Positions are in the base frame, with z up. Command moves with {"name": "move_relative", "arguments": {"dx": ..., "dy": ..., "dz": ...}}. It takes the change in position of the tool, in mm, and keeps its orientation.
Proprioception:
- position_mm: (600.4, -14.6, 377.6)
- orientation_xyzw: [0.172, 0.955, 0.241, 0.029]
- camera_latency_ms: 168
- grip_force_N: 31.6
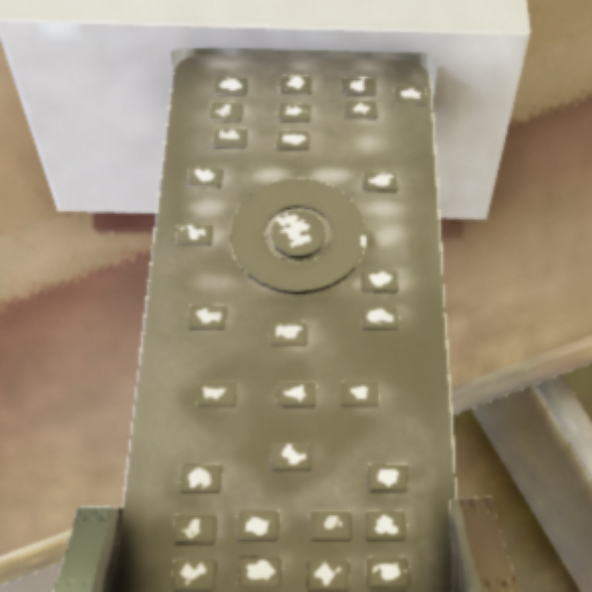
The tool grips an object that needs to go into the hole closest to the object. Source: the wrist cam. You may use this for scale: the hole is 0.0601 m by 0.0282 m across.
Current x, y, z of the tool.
(600.4, -14.6, 377.6)
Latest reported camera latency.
168 ms
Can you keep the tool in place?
{"name": "move_relative", "arguments": {"dx": 0.0, "dy": 0.0, "dz": 0.0}}
